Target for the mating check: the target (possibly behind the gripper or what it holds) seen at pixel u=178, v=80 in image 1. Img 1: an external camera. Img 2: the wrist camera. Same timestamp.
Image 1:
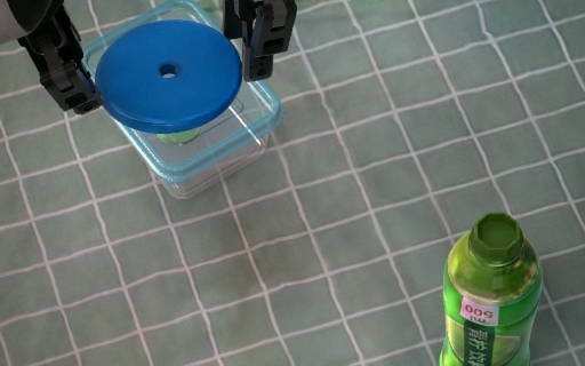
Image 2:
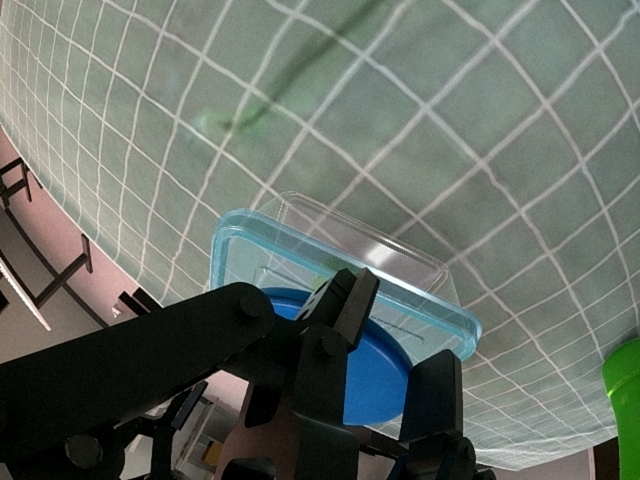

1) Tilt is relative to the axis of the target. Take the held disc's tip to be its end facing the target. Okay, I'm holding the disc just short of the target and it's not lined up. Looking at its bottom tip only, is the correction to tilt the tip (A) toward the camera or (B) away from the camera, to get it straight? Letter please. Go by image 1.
B
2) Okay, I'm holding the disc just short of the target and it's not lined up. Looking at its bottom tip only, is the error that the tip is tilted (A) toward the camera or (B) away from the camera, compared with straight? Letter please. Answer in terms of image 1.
A
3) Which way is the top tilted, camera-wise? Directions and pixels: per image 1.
Away from the camera.
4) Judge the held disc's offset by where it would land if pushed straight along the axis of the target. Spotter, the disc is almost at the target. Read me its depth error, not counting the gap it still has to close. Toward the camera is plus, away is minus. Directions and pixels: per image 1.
+5 mm
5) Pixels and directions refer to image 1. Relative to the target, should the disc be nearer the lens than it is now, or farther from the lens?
Farther
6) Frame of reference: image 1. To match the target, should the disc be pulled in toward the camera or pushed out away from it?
Pushed out
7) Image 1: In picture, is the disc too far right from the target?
No
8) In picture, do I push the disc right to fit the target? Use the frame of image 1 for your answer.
Yes
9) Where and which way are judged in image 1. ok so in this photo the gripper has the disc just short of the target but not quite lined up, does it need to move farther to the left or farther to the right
farther to the right
